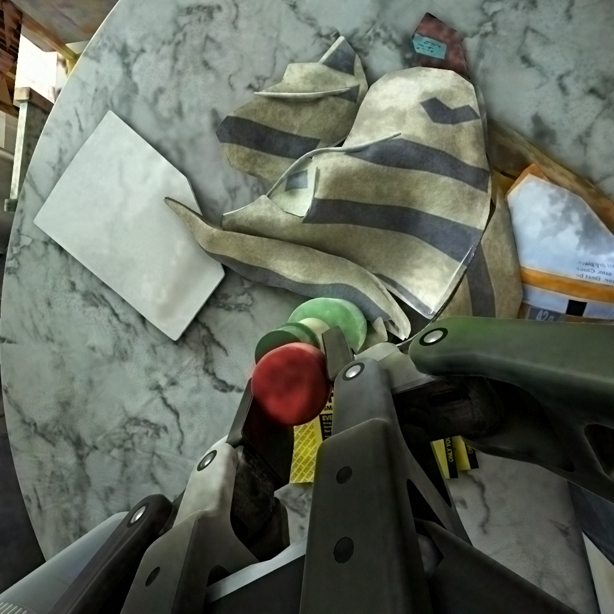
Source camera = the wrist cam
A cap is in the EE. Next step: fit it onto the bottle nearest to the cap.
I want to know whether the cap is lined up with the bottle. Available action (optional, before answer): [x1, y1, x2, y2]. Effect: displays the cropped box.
[250, 300, 410, 460]
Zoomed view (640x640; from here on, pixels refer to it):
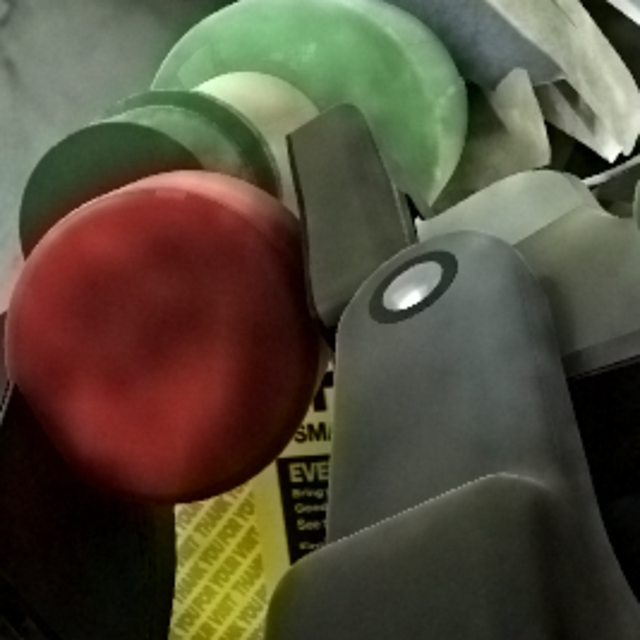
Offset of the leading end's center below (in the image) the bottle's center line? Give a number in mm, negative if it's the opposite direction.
6.2
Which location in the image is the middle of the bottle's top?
(119, 229)
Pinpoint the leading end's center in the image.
(192, 312)
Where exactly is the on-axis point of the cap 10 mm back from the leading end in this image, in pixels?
(164, 340)
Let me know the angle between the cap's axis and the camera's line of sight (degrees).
18.4
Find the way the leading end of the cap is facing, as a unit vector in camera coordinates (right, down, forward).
[0.19, 0.00, 0.98]
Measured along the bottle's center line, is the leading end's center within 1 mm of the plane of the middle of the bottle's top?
no
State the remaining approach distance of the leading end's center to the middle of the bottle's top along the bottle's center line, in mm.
6.4 mm
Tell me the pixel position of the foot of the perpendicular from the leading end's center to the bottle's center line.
(99, 241)
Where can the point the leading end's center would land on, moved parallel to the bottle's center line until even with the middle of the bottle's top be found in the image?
(206, 296)
